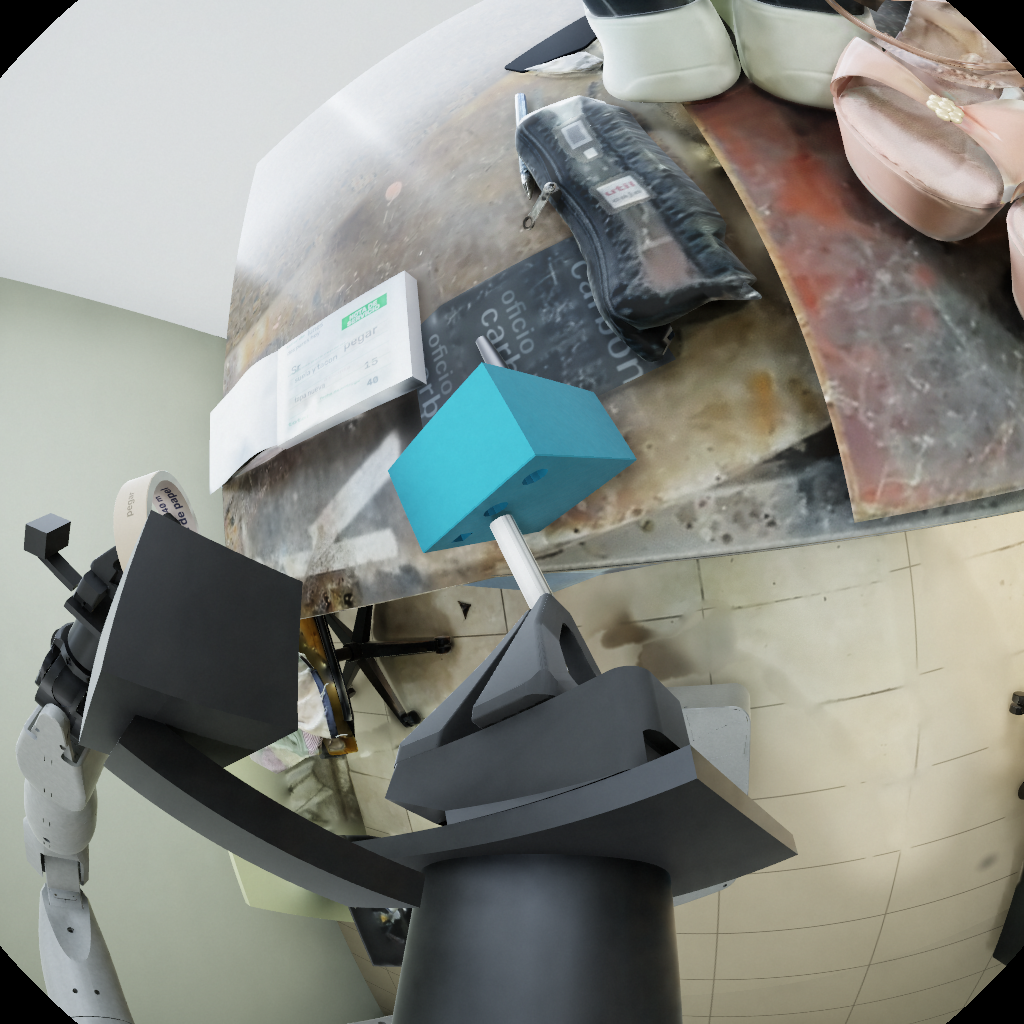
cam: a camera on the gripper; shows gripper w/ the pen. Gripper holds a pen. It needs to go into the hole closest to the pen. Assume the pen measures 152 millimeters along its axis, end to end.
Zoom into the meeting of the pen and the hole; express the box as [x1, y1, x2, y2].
[420, 490, 560, 630]
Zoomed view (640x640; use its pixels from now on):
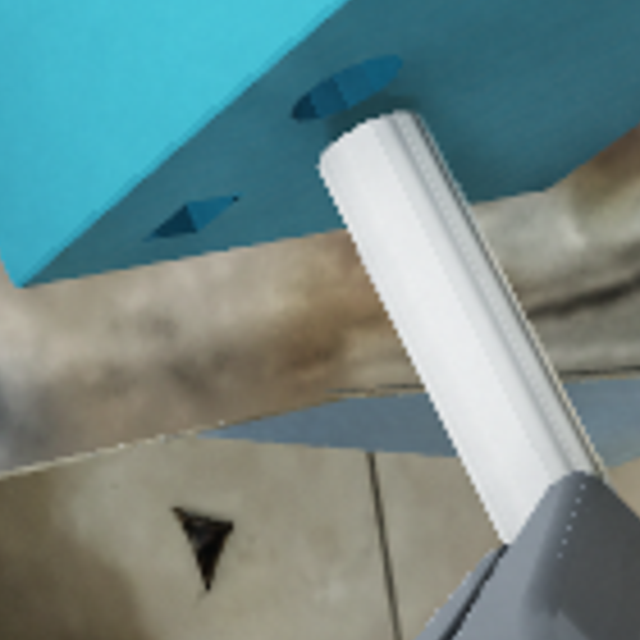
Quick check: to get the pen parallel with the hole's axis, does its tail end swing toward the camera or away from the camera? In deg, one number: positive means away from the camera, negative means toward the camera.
6
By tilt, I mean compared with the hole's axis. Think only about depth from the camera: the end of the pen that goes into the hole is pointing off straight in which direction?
Away from the camera
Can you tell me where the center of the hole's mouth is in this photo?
[347, 88]
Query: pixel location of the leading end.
[371, 144]
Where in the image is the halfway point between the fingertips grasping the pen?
[584, 560]
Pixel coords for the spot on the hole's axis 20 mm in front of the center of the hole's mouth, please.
[450, 290]
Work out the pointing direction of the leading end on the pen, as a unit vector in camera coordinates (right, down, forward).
[-0.43, -0.82, 0.38]
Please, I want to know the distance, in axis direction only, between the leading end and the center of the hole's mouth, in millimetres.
4.9 mm
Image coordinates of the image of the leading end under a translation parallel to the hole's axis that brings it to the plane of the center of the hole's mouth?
[347, 95]
